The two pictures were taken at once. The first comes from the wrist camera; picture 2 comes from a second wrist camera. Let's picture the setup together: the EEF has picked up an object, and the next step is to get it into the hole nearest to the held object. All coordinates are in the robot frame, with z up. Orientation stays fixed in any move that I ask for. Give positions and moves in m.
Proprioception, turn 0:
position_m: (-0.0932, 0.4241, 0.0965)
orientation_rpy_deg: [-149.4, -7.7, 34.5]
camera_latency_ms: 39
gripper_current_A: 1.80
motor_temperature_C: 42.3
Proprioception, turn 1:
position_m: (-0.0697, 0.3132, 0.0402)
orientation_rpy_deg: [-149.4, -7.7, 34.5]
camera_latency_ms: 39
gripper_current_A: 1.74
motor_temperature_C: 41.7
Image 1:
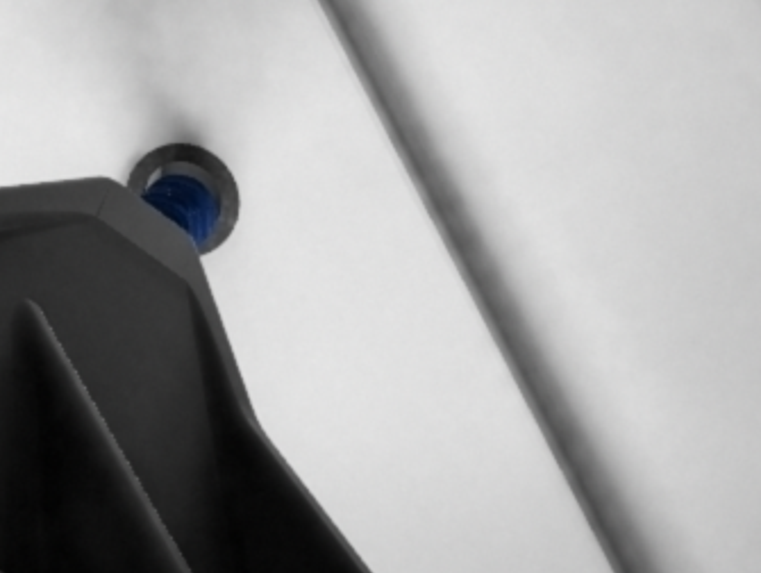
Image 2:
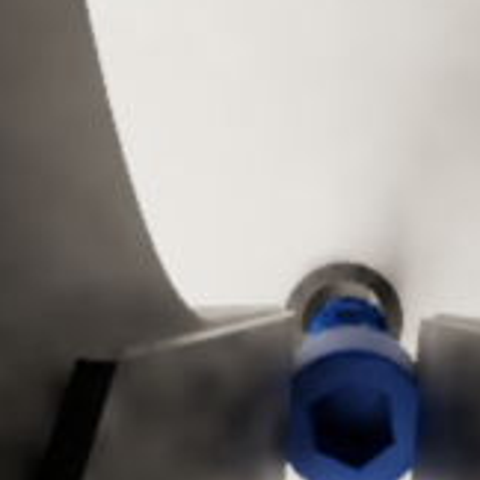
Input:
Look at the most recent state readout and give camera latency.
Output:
39 ms
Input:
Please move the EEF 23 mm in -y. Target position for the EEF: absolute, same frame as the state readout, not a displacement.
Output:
(-0.0697, 0.2902, 0.0402)
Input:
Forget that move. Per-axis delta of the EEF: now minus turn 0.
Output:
(0.0235, -0.1109, -0.0563)
